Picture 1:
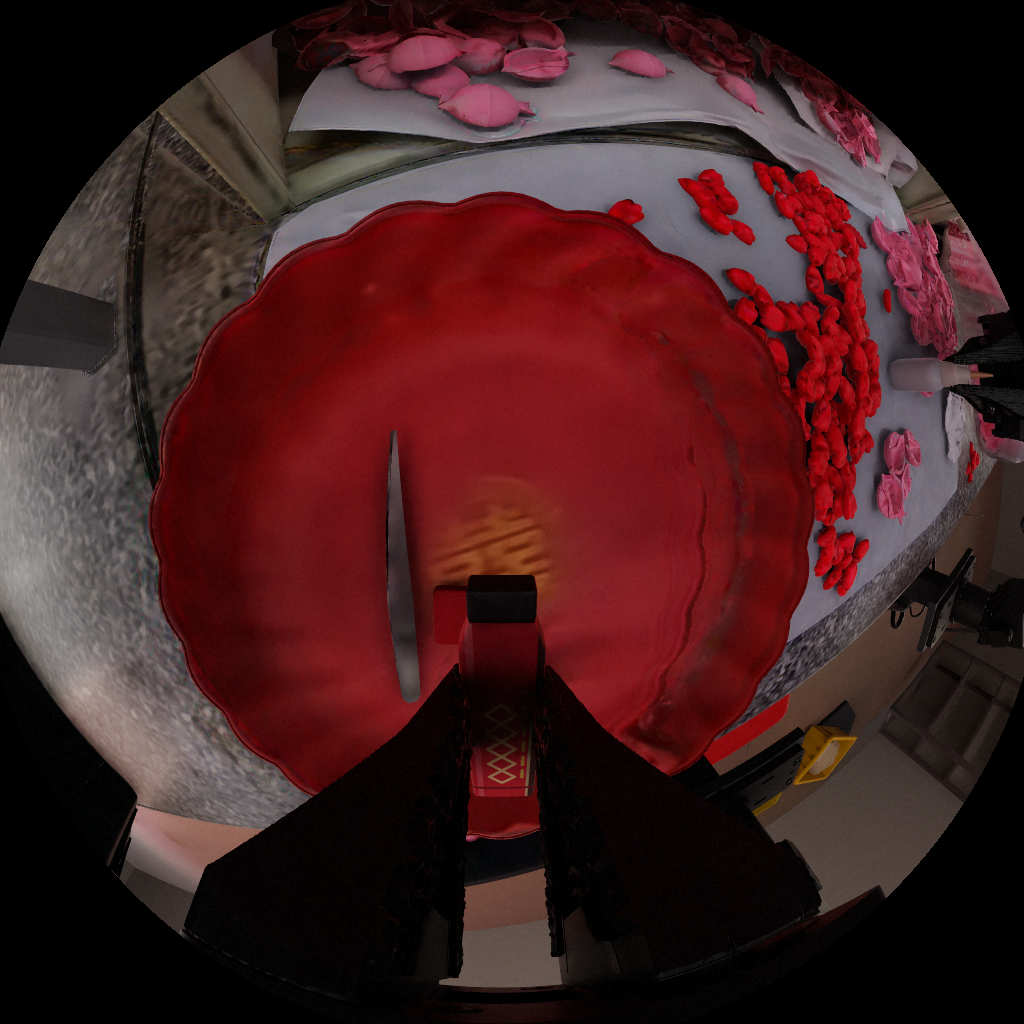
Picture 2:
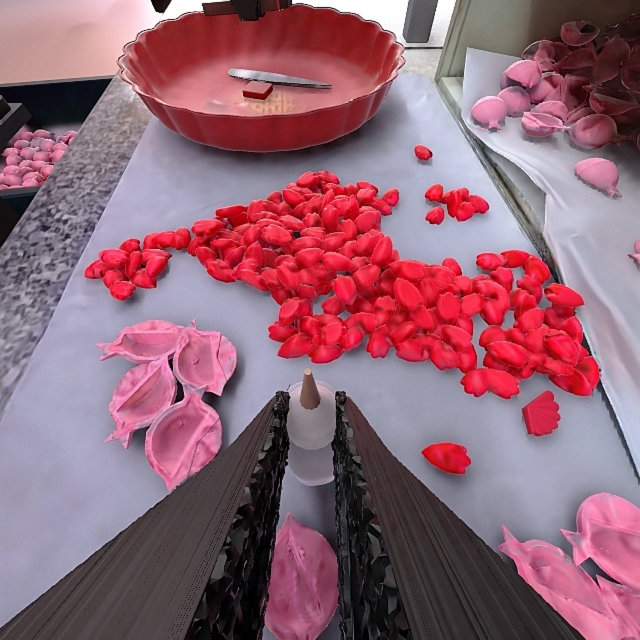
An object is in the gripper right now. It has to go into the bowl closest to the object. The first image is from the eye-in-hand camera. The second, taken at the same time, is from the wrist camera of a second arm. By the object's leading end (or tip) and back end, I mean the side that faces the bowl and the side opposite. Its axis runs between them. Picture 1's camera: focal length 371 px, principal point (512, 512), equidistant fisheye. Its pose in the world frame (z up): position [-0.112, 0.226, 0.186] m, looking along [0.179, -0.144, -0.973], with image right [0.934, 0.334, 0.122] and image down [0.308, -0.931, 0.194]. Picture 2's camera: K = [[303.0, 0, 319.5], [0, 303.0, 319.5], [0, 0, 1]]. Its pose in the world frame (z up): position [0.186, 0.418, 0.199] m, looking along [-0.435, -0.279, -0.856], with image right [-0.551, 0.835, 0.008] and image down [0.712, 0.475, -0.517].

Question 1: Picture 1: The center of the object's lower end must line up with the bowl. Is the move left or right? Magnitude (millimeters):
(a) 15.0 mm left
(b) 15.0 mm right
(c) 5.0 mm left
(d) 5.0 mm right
d
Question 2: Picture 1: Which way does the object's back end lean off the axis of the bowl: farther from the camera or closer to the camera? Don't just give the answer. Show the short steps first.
If it were straight, the object would be seen about 41° from end-on
It's seen about 47° from end-on
Its back end leans 47 - 41 = 6° farther from the camera, so its leading end points closer to the camera
So: farther
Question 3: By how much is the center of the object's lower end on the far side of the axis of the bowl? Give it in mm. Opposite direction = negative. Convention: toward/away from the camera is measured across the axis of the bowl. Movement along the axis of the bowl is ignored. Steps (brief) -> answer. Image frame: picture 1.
Picture 1: leading end at (502, 701), bowl at (505, 620)
Picture 2: leading end at (248, 12), bowl at (265, 47)
Let g be the gap along the axis, d the offset away from picture 1's camera, and s the offset to the right in picture 1
s ≈ -5.0 mm
In picture 1 it looks 20.7 mm out along the axis: 0.48 g + 0.88 d + 0.04 s = 20.7
In picture 2 it looks 22.9 mm out along the axis: 0.96 g + 0.07 d - 0.28 s = 22.9
Solving: g = 21.5 mm, d = 12.0 mm
So: +12.0
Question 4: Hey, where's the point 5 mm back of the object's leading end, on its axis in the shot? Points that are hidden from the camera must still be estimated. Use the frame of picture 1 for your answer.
(502, 715)
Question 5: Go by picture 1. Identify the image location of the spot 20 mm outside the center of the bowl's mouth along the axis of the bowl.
(514, 657)
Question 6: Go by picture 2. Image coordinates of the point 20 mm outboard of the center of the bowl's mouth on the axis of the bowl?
(261, 17)
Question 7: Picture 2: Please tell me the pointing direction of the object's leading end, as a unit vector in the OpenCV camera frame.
[0.08, 0.61, 0.78]
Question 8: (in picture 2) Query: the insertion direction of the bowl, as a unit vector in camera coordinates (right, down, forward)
[-0.01, 0.52, 0.86]
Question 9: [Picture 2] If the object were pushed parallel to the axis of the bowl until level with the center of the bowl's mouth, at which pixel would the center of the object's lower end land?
(253, 44)
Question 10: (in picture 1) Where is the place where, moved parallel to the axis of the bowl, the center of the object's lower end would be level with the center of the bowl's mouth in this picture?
(495, 656)
